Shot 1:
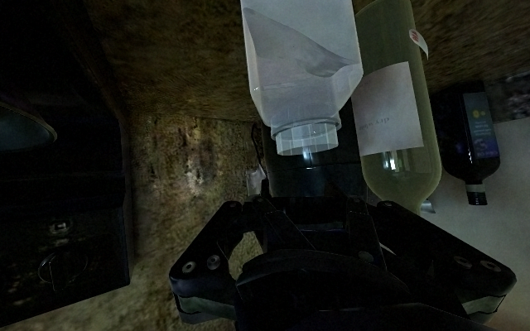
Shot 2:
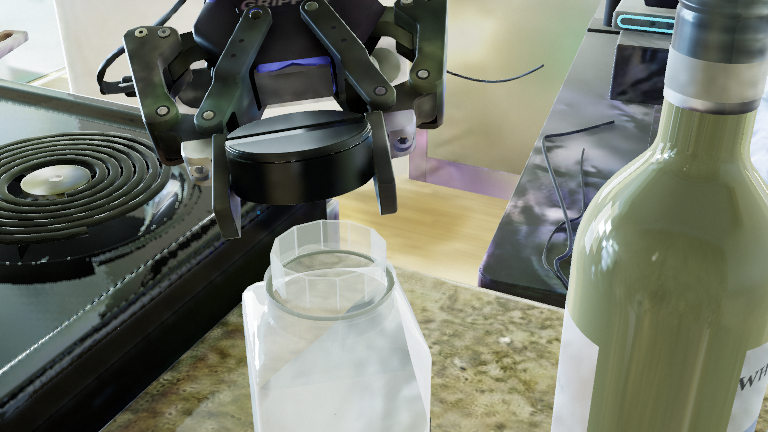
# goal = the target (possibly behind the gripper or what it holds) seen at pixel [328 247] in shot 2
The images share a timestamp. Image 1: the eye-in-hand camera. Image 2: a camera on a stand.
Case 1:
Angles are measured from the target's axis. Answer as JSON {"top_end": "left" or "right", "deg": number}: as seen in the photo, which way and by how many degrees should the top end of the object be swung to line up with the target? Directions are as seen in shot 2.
{"top_end": "right", "deg": 5}

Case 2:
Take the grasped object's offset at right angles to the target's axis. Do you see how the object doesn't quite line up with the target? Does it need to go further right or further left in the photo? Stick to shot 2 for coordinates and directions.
It needs to go further right.

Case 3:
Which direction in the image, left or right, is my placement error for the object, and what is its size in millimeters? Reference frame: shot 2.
Left, 8.4 mm

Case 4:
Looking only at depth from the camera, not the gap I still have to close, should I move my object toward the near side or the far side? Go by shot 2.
Toward the far side.

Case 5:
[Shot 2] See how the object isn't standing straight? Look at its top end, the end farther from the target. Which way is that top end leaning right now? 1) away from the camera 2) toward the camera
1

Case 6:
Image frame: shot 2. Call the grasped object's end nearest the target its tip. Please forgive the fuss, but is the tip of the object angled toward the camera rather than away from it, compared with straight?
Yes
